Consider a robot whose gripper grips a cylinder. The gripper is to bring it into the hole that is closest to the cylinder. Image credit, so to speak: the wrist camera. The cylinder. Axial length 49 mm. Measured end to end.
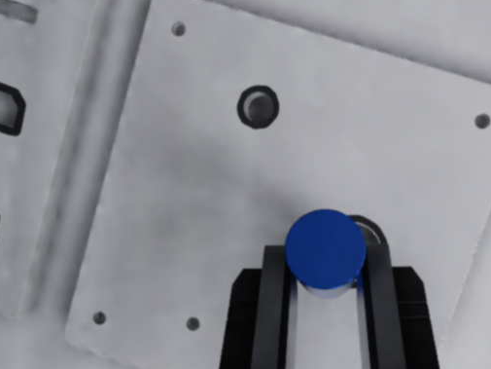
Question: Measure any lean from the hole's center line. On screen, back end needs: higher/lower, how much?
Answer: Lower, 13°
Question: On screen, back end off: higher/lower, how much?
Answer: Higher, 13°
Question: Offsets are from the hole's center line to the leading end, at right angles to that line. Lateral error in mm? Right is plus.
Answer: -6.3 mm
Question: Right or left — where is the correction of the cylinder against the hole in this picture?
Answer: Right
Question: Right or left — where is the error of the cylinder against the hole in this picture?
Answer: Left
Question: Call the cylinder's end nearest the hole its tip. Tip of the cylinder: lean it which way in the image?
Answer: Right
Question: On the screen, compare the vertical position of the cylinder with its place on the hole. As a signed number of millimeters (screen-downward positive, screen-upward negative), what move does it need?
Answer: -4.2 mm
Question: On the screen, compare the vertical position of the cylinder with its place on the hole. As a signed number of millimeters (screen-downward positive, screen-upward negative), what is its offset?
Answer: +4.2 mm
